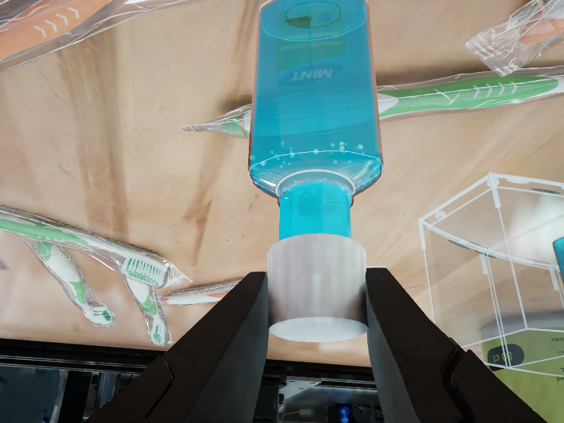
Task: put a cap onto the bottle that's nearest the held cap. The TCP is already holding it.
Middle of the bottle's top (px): (315, 249)
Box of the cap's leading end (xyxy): [267, 232, 365, 271]
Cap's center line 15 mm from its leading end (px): (317, 316)
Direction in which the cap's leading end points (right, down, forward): [0.01, -0.88, 0.47]
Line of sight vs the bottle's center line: 65°
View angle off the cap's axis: 67°
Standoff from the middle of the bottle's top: 2 mm
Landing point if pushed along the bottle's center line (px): (315, 244)
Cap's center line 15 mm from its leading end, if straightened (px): (316, 316)
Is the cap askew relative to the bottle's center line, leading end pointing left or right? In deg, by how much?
Left, 1°
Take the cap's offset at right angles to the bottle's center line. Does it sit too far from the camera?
No.
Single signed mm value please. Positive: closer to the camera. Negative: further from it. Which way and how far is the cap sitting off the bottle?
2
